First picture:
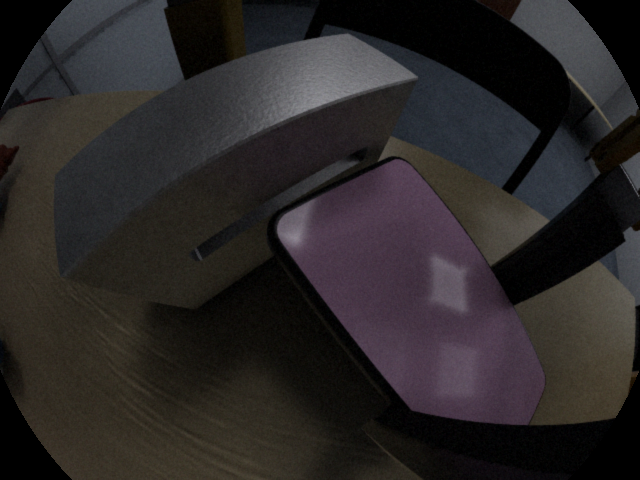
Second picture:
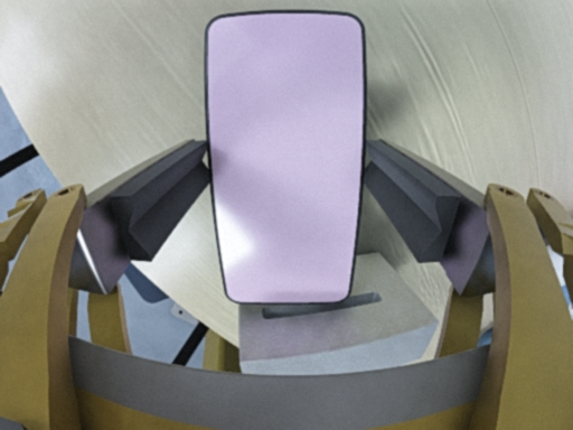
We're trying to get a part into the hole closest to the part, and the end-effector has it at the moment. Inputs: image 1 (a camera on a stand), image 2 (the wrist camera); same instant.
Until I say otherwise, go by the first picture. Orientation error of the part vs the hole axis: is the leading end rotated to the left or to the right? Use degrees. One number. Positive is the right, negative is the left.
1
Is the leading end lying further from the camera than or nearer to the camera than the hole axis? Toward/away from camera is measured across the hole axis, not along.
Further
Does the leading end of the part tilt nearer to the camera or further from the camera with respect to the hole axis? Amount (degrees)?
1° nearer
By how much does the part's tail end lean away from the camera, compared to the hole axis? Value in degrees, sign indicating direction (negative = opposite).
1
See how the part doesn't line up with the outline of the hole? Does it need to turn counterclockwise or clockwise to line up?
counterclockwise
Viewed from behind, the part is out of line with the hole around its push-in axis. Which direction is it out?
Clockwise
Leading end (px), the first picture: [341, 181]
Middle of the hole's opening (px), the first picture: [287, 197]
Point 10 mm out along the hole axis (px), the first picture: [304, 219]
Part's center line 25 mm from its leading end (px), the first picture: [383, 232]
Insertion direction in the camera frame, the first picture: [-0.60, -0.77, 0.21]
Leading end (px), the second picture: [287, 302]
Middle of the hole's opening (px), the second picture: [324, 306]
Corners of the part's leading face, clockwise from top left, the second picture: [234, 296], [341, 296], [343, 304], [232, 304]
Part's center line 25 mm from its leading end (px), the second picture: [287, 267]
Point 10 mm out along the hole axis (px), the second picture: [325, 293]
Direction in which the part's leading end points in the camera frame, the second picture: [0.01, 0.94, 0.35]
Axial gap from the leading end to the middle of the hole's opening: 4 mm
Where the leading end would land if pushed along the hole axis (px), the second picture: [287, 306]
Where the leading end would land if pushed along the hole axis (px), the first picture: [335, 174]
